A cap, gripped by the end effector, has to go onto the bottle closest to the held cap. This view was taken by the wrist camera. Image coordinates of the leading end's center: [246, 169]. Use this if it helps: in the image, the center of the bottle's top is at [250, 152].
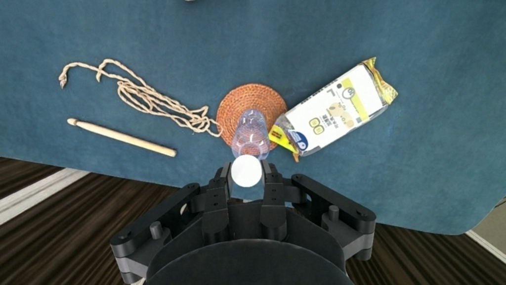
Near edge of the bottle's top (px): [251, 141]
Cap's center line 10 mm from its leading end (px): [246, 171]
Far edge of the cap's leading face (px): [245, 183]
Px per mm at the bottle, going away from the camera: 0.7

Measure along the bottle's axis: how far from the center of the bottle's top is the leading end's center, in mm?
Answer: Unclear from this far: roughly 21 to 43 mm. A closer look would settle it.
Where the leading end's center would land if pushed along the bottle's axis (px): [248, 153]

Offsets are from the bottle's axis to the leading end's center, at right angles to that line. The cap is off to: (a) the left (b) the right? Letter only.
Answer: a

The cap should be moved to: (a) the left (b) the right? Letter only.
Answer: b

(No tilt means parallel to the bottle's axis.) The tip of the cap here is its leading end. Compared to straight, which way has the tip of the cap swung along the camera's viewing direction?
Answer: Away from the camera

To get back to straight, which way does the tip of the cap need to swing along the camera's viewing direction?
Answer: Toward the camera
